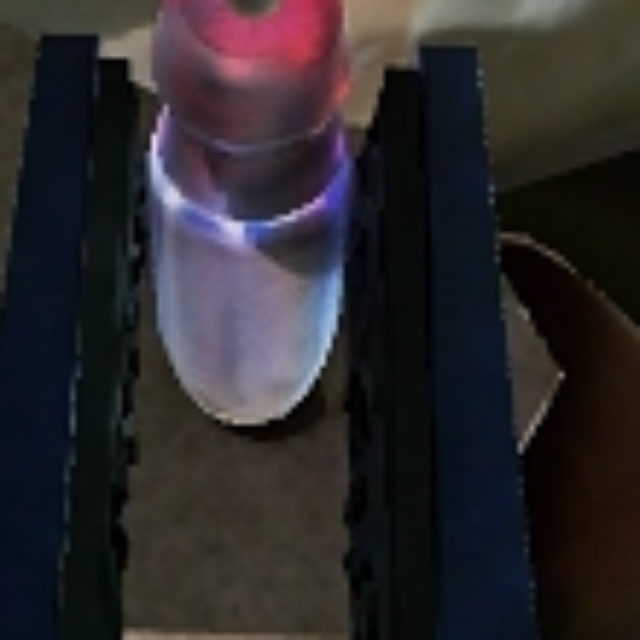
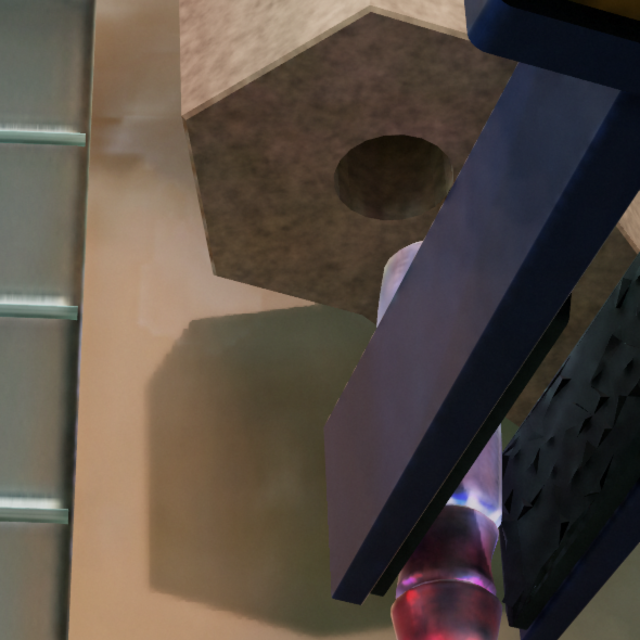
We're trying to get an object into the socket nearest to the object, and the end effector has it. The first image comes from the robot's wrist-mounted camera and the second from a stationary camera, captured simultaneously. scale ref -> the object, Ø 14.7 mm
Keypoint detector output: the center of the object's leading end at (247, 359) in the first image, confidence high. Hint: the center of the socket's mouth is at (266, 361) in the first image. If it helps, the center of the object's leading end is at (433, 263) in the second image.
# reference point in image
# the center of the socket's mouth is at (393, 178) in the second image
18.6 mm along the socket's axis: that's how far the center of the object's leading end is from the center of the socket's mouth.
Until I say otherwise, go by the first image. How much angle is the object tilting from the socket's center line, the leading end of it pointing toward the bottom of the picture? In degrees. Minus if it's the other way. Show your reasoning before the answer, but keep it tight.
Leading end at (247, 359)
50 mm back along its center line: (252, 57)
If it were straight, that would be at (268, 158)
The difference has a component of 104.0 px toward the top of the picture
At about 15.0 px/mm, that's 104.0 / 15.0 = 6.9 mm
Its rear end leans asin(6.9 / 50) = 8° that way, so its leading end points toward the bottom of the picture
Answer: 8
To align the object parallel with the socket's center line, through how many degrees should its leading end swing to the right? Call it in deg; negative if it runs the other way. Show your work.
Leading end at (247, 359)
50 mm back along its center line: (252, 57)
If it were straight, that would be at (268, 158)
The difference has a component of 17.2 px to the left
At about 16.11 px/mm, that's 17.2 / 16.11 = 1.1 mm
Its rear end leans asin(1.1 / 50) = 1° that way, so its leading end points to the right
Answer: -1
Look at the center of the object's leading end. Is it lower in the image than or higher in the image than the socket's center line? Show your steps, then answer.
Leading end at (247, 359), socket at (266, 361)
Gap along the axis ≈ 18.6 mm
Pushed straight in, it lands at (242, 406)
Its miss has a component of 45.2 px toward the bottom of the picture
Scale that way ≈ 10.3 px/mm
Offset = 45.2 / 10.3 = 4.4 mm
Answer: Lower
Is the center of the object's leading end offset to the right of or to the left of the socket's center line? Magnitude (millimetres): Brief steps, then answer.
Leading end at (247, 359), socket at (266, 361)
Gap along the axis ≈ 18.6 mm
Pushed straight in, it lands at (242, 406)
Its miss has a component of 24.3 px to the left
Scale that way ≈ 10.22 px/mm
Offset = 24.3 / 10.22 = 2.4 mm
Answer: Left, 2.4 mm
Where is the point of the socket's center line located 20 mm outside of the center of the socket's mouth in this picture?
(275, 305)
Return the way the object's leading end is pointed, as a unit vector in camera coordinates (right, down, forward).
[-0.03, 0.58, 0.81]
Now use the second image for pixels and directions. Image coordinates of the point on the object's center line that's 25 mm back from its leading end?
(439, 430)
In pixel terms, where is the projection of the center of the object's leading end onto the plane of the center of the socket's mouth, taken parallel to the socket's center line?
(423, 159)
